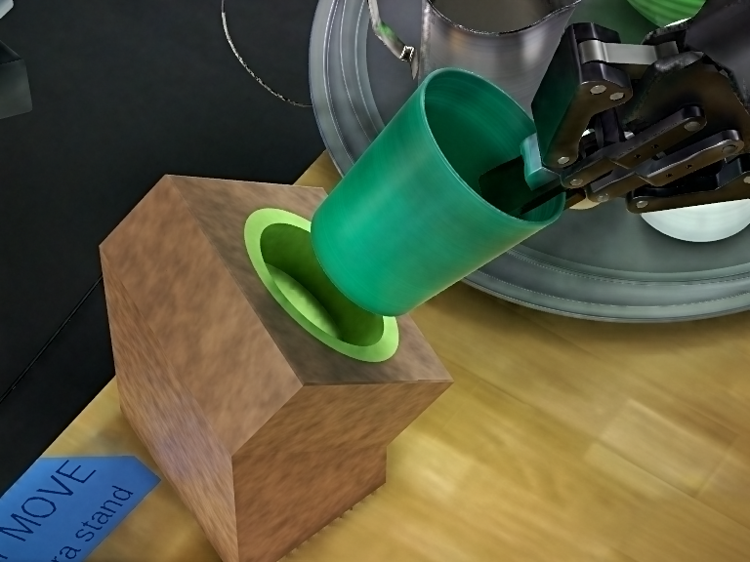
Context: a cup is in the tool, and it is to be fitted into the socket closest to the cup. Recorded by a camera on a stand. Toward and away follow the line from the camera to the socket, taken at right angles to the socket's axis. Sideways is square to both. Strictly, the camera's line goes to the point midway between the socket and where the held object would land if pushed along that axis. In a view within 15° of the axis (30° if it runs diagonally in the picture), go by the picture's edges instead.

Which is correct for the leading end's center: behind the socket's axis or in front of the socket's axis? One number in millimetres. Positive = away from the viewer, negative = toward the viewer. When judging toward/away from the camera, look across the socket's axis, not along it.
-3.0
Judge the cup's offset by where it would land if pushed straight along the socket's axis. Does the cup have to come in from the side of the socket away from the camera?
No
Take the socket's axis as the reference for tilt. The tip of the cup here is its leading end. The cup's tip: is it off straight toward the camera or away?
Away, by 9°.
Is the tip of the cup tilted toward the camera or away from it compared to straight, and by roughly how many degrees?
Away from the camera, 9°
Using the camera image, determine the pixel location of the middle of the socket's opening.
(322, 284)
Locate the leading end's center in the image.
(361, 261)
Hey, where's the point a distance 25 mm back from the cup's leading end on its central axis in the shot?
(400, 227)
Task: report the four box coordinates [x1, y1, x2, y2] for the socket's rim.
[260, 223, 383, 346]
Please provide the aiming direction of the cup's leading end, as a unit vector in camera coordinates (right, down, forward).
[-0.63, 0.55, 0.55]
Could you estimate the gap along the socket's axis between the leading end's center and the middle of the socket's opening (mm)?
21.2
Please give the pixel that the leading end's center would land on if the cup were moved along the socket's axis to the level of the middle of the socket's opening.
(328, 294)
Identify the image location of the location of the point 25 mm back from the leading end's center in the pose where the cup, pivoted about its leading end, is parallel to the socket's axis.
(401, 221)
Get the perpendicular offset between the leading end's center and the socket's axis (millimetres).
5.7
